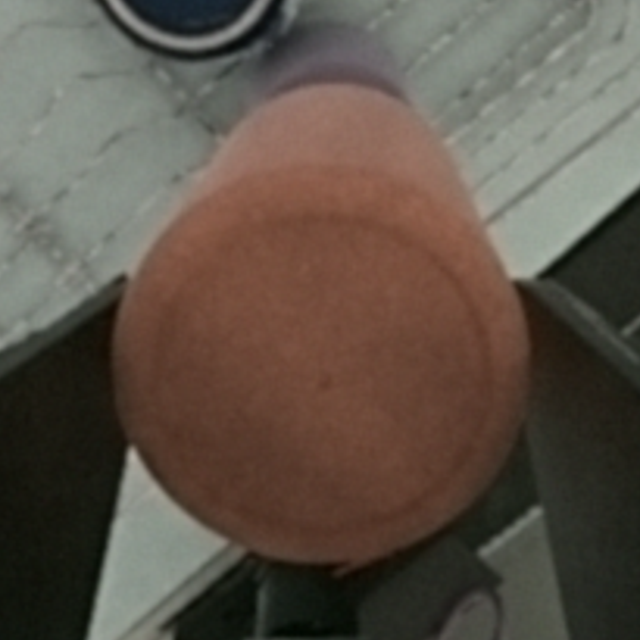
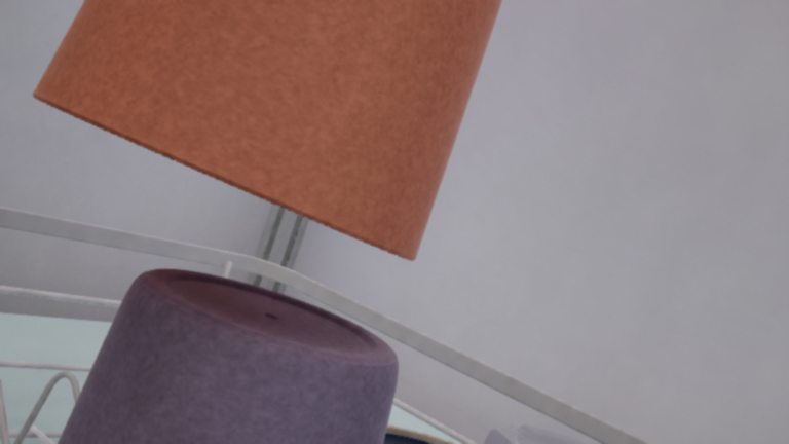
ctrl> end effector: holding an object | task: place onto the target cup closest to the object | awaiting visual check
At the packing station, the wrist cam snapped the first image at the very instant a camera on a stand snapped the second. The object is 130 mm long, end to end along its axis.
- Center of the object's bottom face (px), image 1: (334, 217)
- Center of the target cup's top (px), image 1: (338, 151)
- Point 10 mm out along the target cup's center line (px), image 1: (339, 157)
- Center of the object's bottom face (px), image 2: (230, 182)
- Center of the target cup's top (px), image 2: (272, 311)
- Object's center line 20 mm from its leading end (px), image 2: (267, 97)
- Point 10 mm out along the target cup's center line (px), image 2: (287, 268)
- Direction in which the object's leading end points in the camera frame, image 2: [-0.40, 0.92, -0.02]
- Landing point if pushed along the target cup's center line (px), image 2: (195, 285)
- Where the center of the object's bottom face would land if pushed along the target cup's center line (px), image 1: (332, 199)
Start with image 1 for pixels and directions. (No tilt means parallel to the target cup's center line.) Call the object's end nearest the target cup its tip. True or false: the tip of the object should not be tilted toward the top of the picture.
False
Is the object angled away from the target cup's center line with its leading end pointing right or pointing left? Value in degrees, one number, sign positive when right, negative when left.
3.0
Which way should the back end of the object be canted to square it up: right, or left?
It should be canted right.
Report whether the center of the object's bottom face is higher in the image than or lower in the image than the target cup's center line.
Lower
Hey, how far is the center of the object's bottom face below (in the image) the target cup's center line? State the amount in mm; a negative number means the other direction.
17.6
